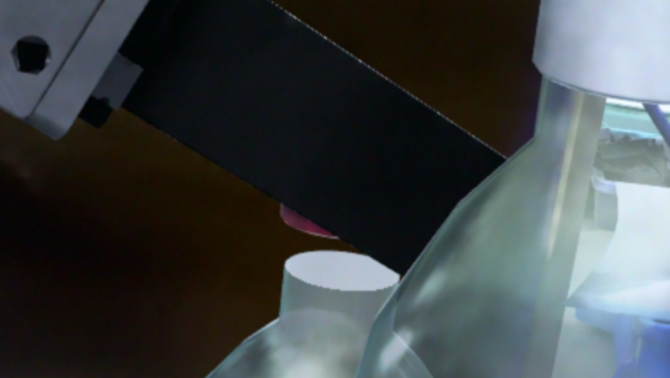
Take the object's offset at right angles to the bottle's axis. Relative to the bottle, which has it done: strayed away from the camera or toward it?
away

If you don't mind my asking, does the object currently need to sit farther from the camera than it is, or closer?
closer

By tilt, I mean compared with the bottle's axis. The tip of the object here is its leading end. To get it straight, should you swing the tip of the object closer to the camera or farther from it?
farther

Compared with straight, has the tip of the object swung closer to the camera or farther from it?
closer

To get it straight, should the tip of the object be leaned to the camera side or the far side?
Lean it 4° to the far side.
